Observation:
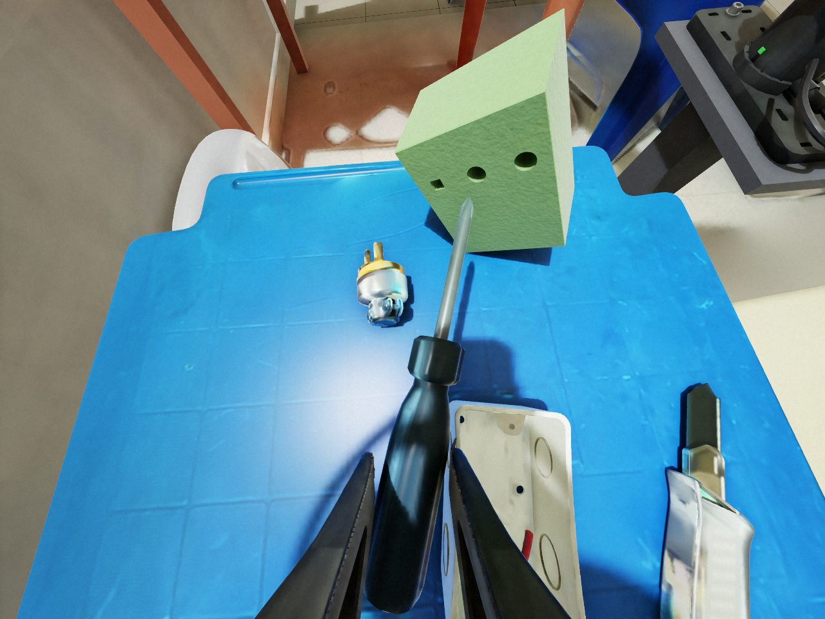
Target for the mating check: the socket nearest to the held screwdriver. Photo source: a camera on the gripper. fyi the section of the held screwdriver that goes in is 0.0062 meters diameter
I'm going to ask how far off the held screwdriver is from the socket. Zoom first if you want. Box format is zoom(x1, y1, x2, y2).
zoom(400, 140, 540, 280)
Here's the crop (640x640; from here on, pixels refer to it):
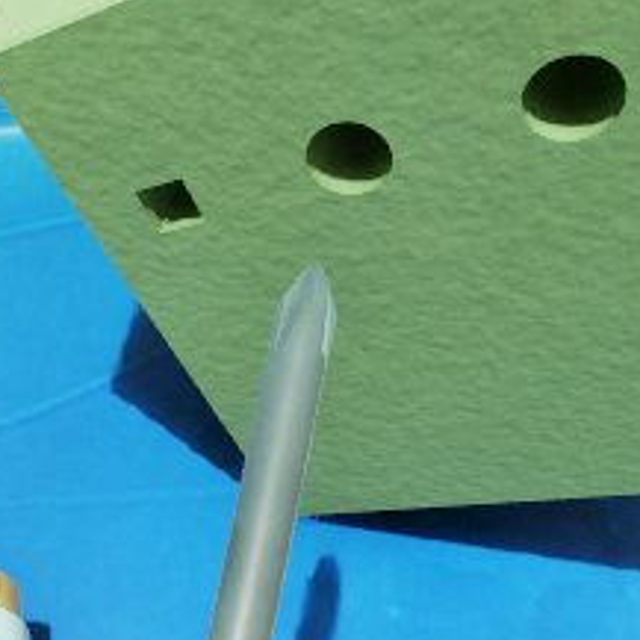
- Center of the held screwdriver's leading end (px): (316, 266)
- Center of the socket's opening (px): (348, 159)
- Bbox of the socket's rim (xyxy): [305, 121, 392, 194]
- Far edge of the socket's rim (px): (338, 193)
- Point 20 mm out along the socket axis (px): (306, 299)
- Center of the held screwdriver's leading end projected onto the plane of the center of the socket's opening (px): (364, 106)
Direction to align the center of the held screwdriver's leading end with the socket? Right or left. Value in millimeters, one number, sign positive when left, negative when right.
0.0
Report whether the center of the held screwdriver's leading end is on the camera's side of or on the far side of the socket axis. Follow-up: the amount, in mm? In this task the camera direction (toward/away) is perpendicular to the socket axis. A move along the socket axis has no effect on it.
7.2 mm to the camera's side
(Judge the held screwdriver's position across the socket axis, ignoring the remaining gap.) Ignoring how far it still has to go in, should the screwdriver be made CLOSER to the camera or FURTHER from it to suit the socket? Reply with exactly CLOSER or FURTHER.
FURTHER
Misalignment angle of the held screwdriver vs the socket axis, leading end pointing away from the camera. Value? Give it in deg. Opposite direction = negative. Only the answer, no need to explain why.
-5
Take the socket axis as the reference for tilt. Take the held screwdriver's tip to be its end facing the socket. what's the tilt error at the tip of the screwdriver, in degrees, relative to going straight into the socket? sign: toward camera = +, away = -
+5°
